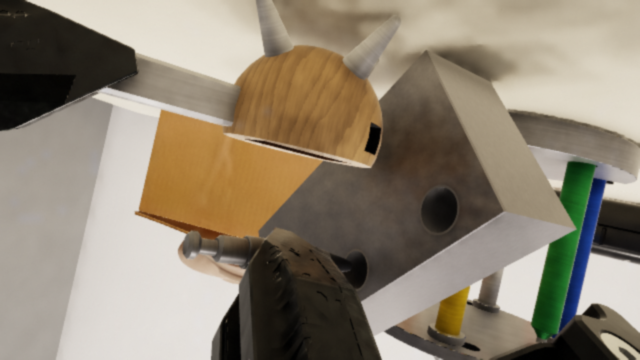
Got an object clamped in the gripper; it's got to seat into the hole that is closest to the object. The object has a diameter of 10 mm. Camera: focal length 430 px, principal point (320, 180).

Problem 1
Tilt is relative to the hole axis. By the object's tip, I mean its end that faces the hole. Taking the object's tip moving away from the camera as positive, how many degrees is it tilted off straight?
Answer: -2°
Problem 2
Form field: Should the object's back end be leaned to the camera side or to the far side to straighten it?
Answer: The back end should be leaned 2° to the camera side.
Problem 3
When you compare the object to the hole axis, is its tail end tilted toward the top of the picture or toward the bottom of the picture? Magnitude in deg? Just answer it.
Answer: 1° up
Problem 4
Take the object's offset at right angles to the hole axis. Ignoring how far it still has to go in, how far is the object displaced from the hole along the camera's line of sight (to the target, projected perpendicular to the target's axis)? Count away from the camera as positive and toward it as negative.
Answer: -3.3 mm
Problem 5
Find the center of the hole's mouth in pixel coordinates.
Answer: (354, 270)
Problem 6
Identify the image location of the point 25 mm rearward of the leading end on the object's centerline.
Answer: (285, 257)
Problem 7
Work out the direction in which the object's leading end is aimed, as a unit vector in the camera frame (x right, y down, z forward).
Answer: [0.84, 0.21, 0.50]
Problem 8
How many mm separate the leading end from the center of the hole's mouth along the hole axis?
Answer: 5.4 mm
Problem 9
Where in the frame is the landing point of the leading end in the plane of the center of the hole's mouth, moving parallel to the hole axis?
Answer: (361, 266)
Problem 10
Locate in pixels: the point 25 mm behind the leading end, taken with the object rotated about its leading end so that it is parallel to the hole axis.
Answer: (286, 259)
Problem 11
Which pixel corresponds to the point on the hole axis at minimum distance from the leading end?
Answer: (343, 268)
